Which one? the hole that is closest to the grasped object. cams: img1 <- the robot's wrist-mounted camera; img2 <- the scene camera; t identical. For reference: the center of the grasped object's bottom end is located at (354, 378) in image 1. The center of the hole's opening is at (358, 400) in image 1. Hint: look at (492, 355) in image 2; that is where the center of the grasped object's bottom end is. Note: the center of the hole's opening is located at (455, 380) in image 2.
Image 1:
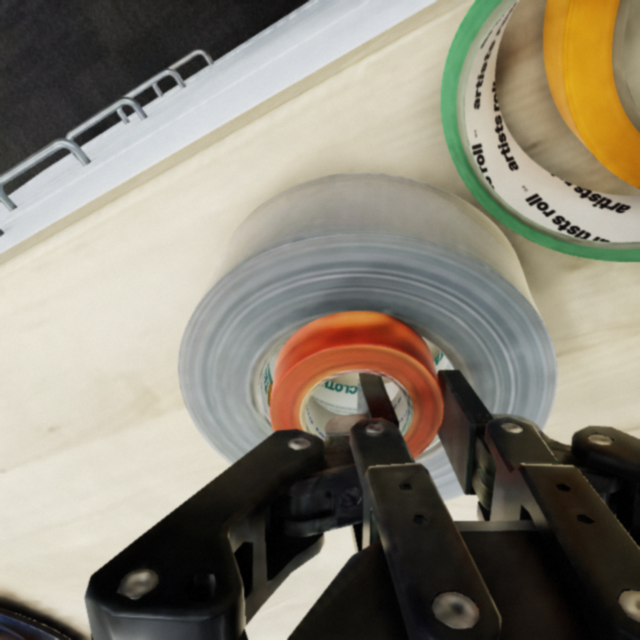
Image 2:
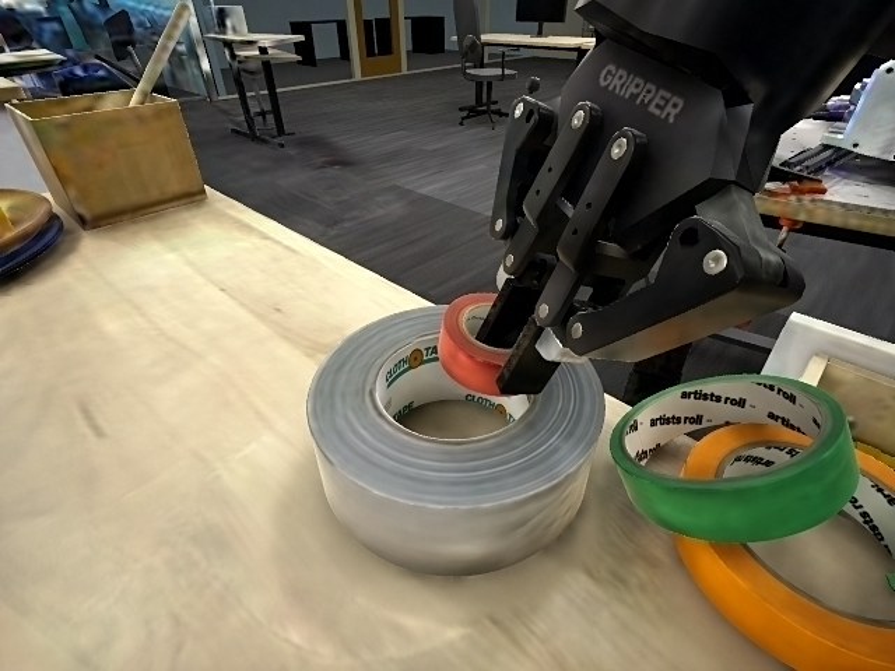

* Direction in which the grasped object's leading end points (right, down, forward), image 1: [-0.01, -0.51, 0.86]
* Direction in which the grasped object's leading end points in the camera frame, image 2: [-0.13, 0.76, 0.64]
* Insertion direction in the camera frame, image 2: [0.01, 0.81, 0.59]
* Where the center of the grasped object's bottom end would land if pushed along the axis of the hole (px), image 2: (491, 370)
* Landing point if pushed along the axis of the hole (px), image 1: (355, 361)
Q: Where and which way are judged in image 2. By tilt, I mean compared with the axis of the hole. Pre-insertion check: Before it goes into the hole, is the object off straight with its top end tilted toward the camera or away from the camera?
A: Its top end is tilted 4° toward the camera.
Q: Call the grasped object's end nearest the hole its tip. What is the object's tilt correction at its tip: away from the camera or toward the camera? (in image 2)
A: The tip needs 4° toward the camera.
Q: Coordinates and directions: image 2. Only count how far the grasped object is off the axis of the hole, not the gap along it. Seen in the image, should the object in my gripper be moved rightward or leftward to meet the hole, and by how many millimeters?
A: Leftward, 17.2 mm
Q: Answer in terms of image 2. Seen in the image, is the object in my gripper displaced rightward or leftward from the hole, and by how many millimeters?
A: Rightward, 17.2 mm
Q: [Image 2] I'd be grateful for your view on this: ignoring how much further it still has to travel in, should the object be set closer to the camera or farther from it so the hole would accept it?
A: closer
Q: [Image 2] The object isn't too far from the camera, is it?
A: Yes, it is.
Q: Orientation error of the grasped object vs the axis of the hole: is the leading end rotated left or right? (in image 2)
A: Left
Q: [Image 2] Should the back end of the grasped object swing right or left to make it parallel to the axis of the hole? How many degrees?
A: 8° left
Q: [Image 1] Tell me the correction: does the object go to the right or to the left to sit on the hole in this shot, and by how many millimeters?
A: To the right, 2.1 millimeters
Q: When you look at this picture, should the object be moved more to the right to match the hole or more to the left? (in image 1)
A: right
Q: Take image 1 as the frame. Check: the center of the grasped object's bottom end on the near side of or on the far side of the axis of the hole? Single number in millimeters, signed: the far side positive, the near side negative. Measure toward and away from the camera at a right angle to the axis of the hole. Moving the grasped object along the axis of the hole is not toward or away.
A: -19.3
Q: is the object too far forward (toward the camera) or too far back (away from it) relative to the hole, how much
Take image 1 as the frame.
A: too far forward, 19.3 mm
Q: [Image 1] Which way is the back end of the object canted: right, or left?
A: It's canted right.
